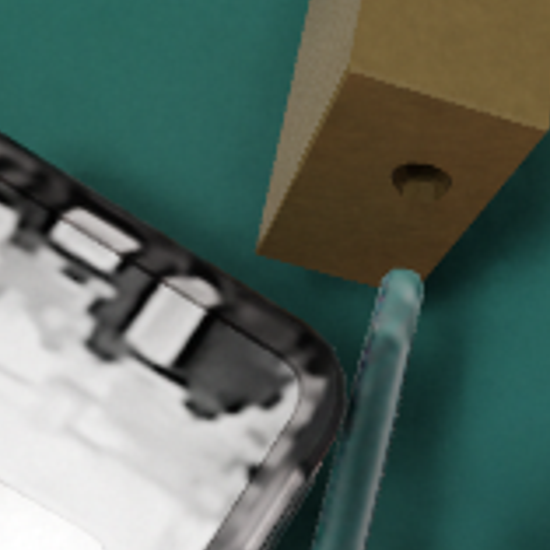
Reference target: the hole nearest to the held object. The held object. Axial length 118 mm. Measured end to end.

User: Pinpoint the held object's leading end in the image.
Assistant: (406, 277)

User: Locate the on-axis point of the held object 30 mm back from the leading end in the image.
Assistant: (350, 506)

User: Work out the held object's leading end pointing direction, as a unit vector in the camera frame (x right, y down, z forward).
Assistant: [0.24, -0.89, 0.38]

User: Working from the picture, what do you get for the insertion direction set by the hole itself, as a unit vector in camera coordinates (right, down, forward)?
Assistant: [0.15, -0.87, 0.47]

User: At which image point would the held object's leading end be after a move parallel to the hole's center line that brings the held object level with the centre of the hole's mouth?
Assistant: (414, 221)

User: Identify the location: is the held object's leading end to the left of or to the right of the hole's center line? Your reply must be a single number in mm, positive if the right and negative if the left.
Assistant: 0

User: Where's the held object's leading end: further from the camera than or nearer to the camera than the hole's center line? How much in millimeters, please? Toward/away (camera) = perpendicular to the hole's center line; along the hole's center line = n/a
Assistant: Further, 10 mm

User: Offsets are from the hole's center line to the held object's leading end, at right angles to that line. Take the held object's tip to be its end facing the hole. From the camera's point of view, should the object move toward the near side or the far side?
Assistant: Toward the near side.

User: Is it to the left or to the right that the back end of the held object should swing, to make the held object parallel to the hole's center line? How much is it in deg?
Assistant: Right, 5°

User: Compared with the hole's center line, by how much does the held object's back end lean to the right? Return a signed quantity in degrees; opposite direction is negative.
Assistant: -5

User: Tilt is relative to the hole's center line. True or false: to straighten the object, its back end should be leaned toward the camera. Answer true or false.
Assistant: true

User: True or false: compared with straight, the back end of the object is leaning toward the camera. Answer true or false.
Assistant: false

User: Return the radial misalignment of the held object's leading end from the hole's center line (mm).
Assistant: 10 mm
